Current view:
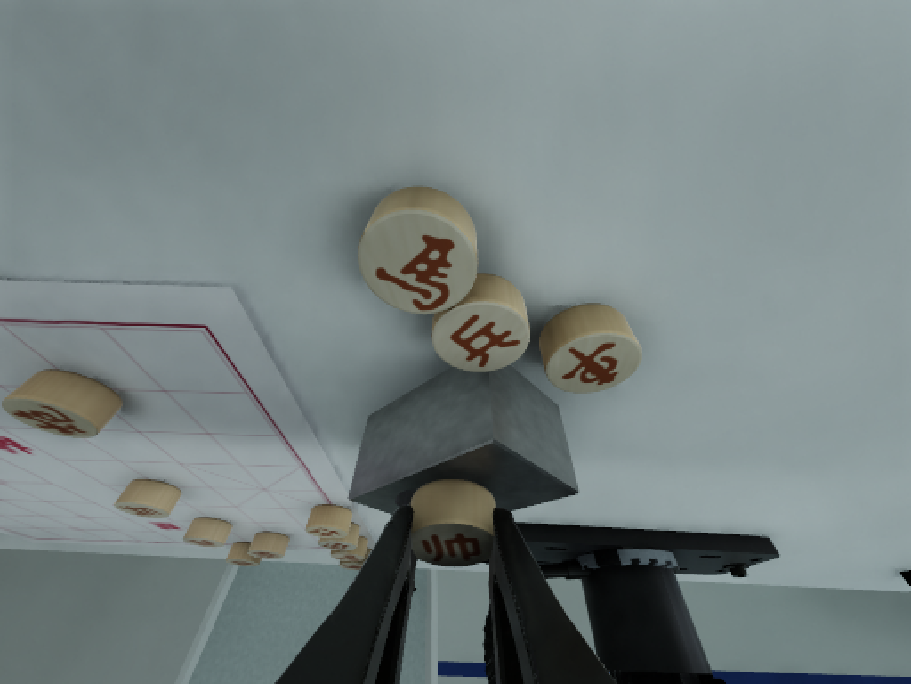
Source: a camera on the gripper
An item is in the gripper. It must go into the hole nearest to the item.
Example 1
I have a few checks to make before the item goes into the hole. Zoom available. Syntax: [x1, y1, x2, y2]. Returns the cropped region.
[400, 360, 640, 600]
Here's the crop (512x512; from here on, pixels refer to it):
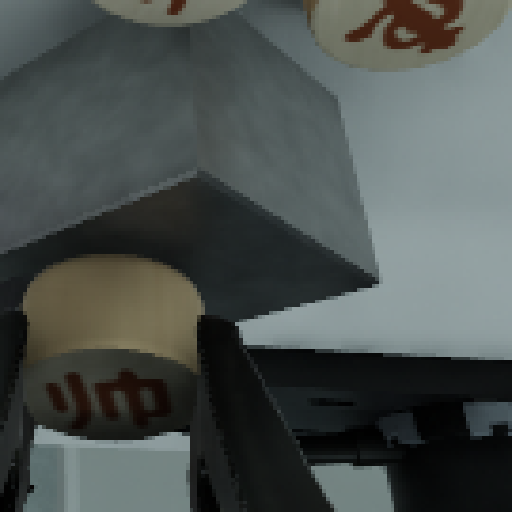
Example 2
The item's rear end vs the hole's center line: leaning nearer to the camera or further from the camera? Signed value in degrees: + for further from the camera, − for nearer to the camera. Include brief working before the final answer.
If it were straight, the item would be seen about 71° from end-on
It's seen about 61° from end-on
Its rear end leans 71 - 61 = 10° nearer to the camera, so its leading end points further from the camera
=> -10
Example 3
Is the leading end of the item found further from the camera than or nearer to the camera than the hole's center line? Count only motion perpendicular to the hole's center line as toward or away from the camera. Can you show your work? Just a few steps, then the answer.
Leading end at [112, 302], hole at [82, 305]
Gap along the axis ≈ 4.0 mm
Pushed straight in, it lands at [113, 272]
Its miss has a component of 34.3 px nearer to the camera
Scale that way ≈ 2.51 px/mm
Offset = 34.3 / 2.51 = 13.7 mm
=> nearer
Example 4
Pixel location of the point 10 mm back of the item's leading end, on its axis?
[110, 378]
